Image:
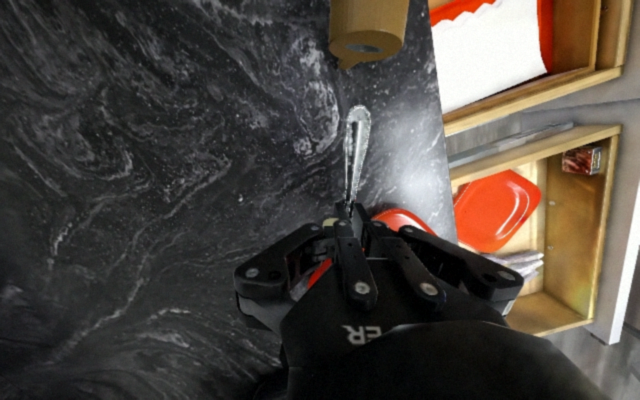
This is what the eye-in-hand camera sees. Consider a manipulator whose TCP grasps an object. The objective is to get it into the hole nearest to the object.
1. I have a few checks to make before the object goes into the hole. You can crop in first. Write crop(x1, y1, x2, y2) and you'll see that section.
crop(220, 10, 450, 240)
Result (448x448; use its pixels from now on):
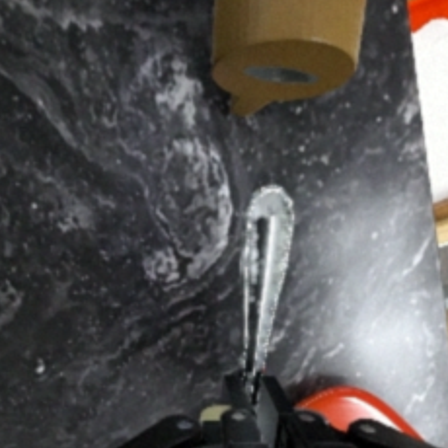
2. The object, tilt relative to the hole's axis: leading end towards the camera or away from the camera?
Towards
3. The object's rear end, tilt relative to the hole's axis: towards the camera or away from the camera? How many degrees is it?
3° away
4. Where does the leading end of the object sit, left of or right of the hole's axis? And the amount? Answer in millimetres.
0.4 mm right
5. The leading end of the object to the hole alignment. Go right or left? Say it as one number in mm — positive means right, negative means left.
-0.4
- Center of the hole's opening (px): [281, 75]
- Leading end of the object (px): [272, 184]
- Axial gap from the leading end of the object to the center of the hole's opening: 32.5 mm
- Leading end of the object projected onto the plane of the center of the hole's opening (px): [282, 78]
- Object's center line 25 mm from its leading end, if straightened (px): [266, 255]
